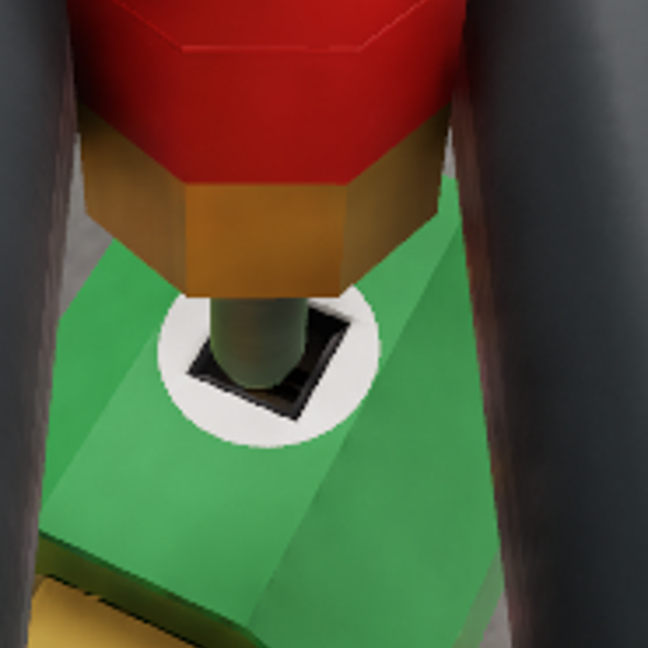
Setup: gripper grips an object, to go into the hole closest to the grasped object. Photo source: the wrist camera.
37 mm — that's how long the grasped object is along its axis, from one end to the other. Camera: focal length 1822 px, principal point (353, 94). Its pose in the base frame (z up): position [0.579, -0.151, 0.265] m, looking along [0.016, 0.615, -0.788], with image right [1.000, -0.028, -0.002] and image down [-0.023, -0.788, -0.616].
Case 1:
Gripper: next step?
Tilt the object's upper end 3° left and 4° closer to the camera, pivoting on its bottom. Shift the object 0.8 mm right and 5.4 mm farther from the camera. Then guide it straight in.
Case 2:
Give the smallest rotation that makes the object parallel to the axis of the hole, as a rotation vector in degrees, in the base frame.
[4, -3, 0]
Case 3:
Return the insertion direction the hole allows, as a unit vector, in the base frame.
[0.00, 0.00, -1.00]
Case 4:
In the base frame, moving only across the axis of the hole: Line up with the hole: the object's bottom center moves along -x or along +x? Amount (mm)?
+x, 0.4 mm
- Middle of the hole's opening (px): (269, 346)
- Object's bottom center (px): (257, 362)
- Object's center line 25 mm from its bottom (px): (264, 41)
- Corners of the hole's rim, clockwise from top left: (246, 281), (345, 323), (293, 414), (192, 369)
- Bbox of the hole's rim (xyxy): [192, 281, 345, 414]
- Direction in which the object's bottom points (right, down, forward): [-0.05, 0.67, 0.74]
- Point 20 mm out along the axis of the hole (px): (254, 144)
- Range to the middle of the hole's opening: 10.8 cm
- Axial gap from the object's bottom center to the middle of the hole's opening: 7.7 mm
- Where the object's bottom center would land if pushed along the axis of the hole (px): (263, 430)
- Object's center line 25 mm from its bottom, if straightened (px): (232, 72)
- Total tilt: 5°
